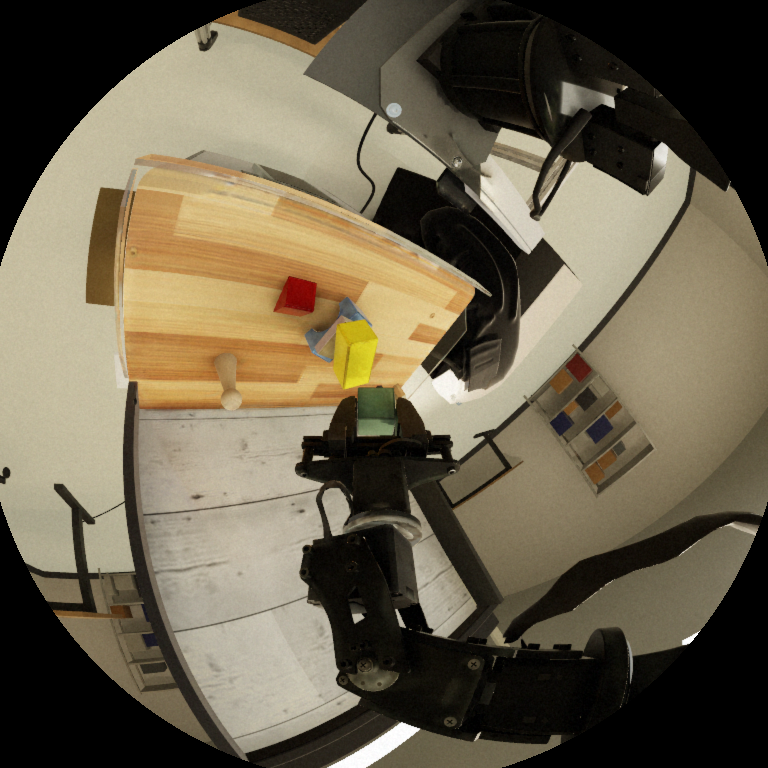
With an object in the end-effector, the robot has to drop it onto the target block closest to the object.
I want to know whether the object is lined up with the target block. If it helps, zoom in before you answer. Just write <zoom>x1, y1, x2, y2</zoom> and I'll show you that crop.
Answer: <zoom>290, 310, 440, 460</zoom>
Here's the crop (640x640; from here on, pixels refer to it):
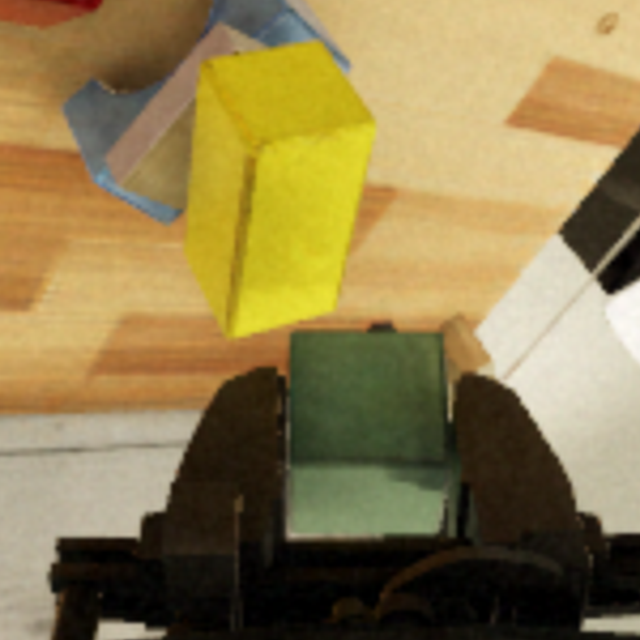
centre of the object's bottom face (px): [363, 370]
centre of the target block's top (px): [299, 241]
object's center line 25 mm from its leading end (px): [366, 480]
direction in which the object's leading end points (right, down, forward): [-0.04, -0.80, 0.60]
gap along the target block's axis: 33.1 mm
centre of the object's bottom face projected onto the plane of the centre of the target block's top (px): [295, 252]

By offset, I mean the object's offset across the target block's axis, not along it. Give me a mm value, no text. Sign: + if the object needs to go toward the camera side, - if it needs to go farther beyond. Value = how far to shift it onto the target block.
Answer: 2.7

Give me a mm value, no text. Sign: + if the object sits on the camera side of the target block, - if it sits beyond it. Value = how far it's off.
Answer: -2.7

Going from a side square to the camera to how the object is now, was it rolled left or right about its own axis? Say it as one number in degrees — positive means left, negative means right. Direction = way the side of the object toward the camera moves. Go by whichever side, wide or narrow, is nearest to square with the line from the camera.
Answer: -3

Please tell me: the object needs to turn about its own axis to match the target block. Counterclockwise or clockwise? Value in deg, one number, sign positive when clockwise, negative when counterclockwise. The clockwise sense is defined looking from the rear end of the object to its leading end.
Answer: 8

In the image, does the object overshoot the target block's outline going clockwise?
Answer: No.

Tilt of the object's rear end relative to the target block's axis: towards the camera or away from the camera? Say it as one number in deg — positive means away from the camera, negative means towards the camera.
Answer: -9

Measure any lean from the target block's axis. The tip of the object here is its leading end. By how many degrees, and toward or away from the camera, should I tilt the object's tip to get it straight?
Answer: 9 degrees, toward the camera.
